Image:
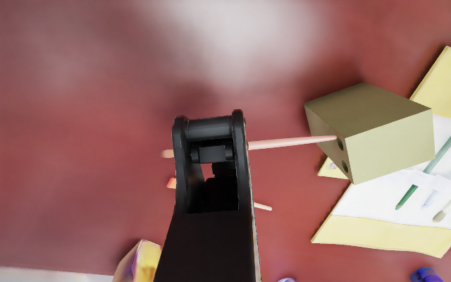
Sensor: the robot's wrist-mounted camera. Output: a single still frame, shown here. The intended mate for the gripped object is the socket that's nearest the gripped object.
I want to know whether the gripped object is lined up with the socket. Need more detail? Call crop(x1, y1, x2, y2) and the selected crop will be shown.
crop(270, 80, 370, 180)
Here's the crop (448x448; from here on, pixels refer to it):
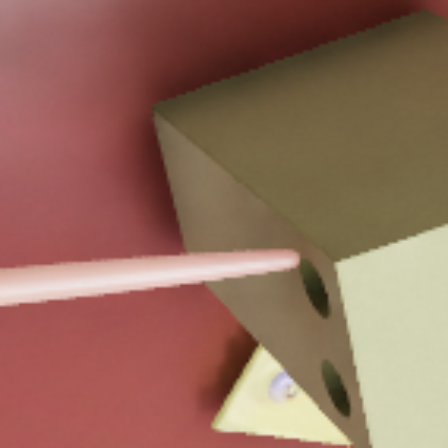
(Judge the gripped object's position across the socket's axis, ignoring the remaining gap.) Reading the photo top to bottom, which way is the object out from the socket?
Toward the top
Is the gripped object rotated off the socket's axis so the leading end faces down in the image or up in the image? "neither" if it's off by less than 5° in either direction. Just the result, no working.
down
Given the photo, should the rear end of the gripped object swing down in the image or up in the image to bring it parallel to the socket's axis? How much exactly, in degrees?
down, 14°
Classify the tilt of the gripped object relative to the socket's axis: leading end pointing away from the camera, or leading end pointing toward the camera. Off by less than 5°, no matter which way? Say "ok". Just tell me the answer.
ok
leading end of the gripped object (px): (296, 258)
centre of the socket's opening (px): (314, 287)
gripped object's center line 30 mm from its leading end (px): (70, 280)
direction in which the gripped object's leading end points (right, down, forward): [0.99, -0.10, -0.09]
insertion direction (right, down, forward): [0.94, -0.33, -0.06]
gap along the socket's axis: 1.4 mm
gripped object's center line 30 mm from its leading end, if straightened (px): (82, 331)
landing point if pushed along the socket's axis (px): (307, 254)
